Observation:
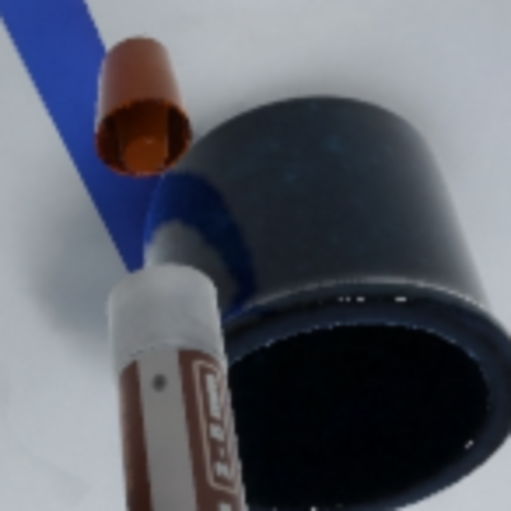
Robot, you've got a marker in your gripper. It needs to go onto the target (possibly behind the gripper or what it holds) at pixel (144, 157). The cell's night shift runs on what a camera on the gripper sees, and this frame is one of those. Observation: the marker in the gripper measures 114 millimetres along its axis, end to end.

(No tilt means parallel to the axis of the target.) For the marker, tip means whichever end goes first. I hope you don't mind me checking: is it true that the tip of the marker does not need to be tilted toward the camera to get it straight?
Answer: Yes

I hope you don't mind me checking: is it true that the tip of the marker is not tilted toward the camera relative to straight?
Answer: No

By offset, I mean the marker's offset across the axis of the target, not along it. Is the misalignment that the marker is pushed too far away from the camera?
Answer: No

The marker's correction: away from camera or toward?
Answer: Away from the camera.

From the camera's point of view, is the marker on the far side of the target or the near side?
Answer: The near side
